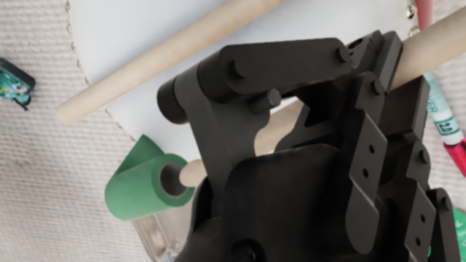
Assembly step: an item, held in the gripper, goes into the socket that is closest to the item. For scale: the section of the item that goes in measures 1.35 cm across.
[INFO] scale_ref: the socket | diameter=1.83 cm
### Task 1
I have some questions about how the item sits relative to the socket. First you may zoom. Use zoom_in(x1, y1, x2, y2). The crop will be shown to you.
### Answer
zoom_in(120, 140, 220, 240)
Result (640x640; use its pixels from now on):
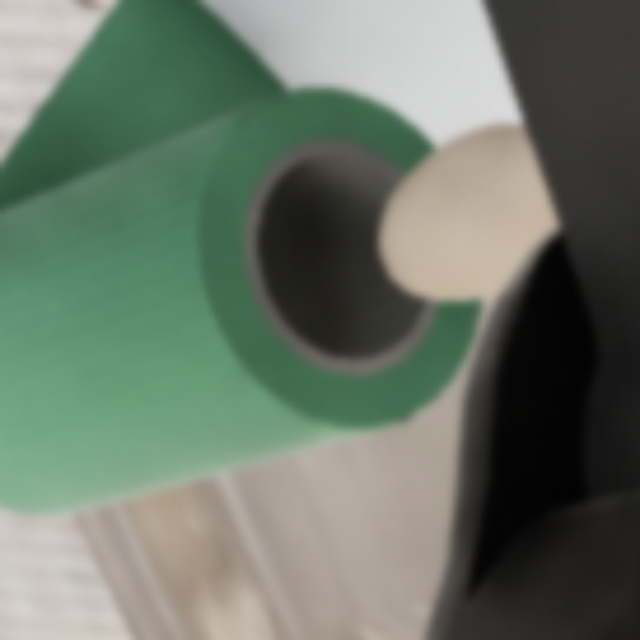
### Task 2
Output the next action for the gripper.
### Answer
Tilt the item's tail end 7° toward the bottom of the picture and 13° nearer to the camera, pivoting on its leading end. Move the item 2 mm toward the top of the picture. Then guide it straight in.
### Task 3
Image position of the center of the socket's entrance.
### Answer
[345, 255]
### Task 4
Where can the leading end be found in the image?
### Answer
[399, 259]
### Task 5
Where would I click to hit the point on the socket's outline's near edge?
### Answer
[263, 283]
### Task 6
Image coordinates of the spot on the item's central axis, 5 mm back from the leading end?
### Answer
[441, 237]
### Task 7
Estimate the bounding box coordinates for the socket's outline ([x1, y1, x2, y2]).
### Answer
[257, 152, 430, 360]
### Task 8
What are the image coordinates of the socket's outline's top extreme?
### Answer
[312, 155]
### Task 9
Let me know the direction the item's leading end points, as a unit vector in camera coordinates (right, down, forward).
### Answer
[-0.75, 0.43, 0.50]
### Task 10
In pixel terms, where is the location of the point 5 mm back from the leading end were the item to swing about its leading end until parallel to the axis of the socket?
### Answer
[435, 247]
